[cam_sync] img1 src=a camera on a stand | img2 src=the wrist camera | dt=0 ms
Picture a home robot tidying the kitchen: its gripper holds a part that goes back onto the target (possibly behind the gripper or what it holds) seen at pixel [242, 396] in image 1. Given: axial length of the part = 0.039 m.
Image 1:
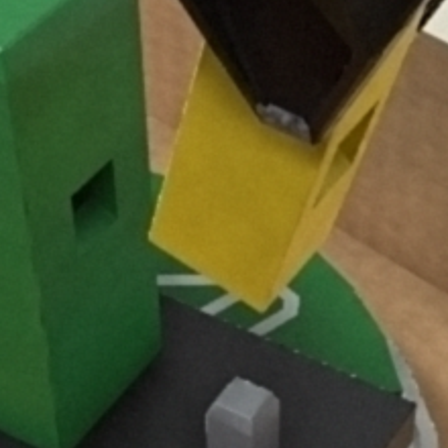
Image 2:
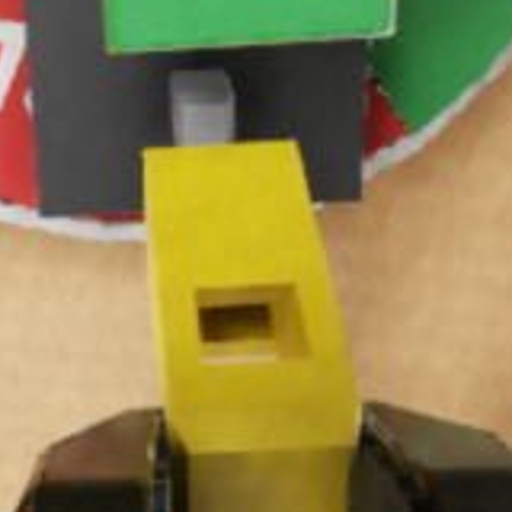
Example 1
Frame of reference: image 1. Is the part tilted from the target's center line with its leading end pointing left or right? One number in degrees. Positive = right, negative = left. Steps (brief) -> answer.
Leading end at [239, 238]
10 mm back along its center line: [262, 174]
If it were straight, that would be at [239, 163]
The difference has a component of 23.4 px right
At about 10.18 px/mm, that's 23.4 / 10.18 = 2.3 mm
Its rear end leans asin(2.3 / 10) = 13° that way, so its leading end points left
So: -13

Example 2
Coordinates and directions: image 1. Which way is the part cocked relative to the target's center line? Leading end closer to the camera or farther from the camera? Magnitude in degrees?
farther, 8°

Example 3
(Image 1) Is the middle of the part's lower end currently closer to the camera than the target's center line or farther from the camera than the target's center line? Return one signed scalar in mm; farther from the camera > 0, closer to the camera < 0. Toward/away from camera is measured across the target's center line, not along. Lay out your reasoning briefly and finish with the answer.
Image 1: leading end at [239, 238], target at [242, 396]
Image 2: leading end at [218, 207], target at [206, 127]
Let g be the gap along the axis, d the offset away from image 1's camera, and s the offset to the right in image 1
s ≈ -0.2 mm
In image 1 it looks 16.4 mm out along the axis: 0.67 g + 0.74 d = 16.4
In image 2 it looks -0.8 mm across the axis (right is positive): 0.95 d + 0.3 s = -0.8
Solving: g = 25.3 mm, d = -0.8 mm
So: -0.8
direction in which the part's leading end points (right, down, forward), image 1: [-0.32, 0.56, 0.77]
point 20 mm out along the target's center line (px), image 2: [221, 185]
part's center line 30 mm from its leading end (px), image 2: [254, 424]
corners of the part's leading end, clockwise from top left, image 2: [143, 147], [296, 137], [288, 262], [147, 270]
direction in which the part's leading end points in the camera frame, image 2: [-0.03, -0.72, 0.70]
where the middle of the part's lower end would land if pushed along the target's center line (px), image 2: [199, 129]
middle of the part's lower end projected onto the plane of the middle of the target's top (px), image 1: [241, 401]
